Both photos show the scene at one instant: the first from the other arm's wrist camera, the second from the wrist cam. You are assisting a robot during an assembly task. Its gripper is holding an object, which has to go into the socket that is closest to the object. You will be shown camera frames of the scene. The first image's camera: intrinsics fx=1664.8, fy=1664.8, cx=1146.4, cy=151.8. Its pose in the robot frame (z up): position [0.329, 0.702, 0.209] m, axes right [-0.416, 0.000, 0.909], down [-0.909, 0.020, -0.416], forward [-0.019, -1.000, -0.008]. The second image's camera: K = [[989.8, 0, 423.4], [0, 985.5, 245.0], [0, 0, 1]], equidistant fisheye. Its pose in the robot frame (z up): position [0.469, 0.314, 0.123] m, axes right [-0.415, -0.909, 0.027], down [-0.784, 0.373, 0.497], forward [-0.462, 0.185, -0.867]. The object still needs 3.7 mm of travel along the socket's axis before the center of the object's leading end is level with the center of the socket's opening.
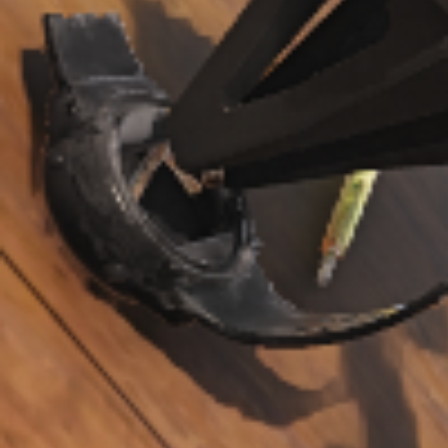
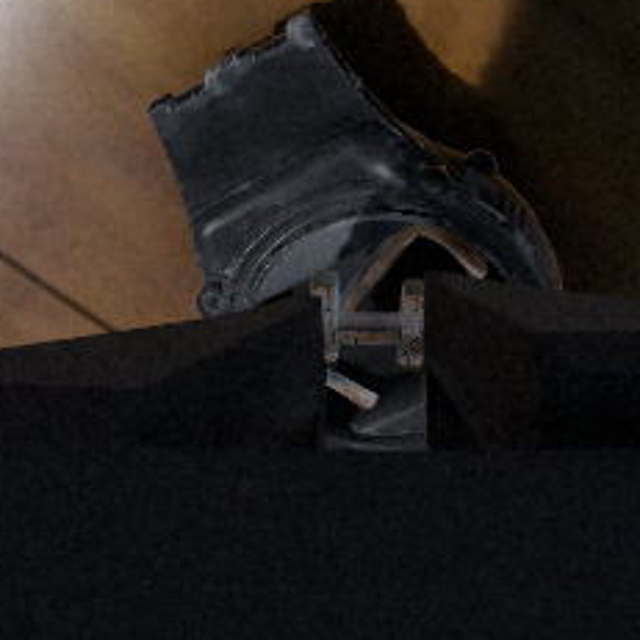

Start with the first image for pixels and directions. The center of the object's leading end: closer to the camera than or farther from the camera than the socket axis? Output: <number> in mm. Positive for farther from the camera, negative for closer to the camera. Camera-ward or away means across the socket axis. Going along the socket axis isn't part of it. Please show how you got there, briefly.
The first image: leading end at (188, 148), socket at (182, 186)
The second image: leading end at (369, 312), socket at (385, 339)
Let g be the gap along the axis, d the offset away from the first image's camera, and s the offset downward in the first image
s ≈ -6.6 mm
In the first image it looks 4.5 mm out along the axis: 0.88 g + 0.47 d = 4.5
In the second image it looks -3.4 mm out along the axis: 0.58 g - 0.51 d + 0.64 s = -3.4
Solving: g = 3.7 mm, d = 2.6 mm
=> 2.6
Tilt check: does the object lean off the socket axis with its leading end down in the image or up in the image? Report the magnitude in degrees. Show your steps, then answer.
Leading end at (188, 148)
10 mm back along its center line: (231, 134)
If it were straight, that would be at (230, 129)
The difference has a component of 4.7 px down in the image
At about 4.85 px/mm, that's 4.7 / 4.85 = 1.0 mm
Its tail end leans asin(1.0 / 10) = 6° that way, so its leading end points up in the image
=> 6 degrees up
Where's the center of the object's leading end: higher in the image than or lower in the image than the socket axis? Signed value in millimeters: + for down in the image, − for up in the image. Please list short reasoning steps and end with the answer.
Leading end at (188, 148), socket at (182, 186)
Gap along the axis ≈ 3.7 mm
Pushed straight in, it lands at (172, 156)
Its miss has a component of 32.0 px up in the image
Scale that way ≈ 4.84 px/mm
Offset = 32.0 / 4.84 = 6.6 mm
=> -6.6
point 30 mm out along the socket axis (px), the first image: (310, 127)
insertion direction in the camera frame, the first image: [-0.91, 0.42, 0.01]
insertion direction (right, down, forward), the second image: [-0.03, -0.50, 0.87]
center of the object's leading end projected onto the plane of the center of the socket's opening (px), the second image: (370, 296)
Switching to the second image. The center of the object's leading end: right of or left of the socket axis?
left
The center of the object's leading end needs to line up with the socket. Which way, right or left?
right
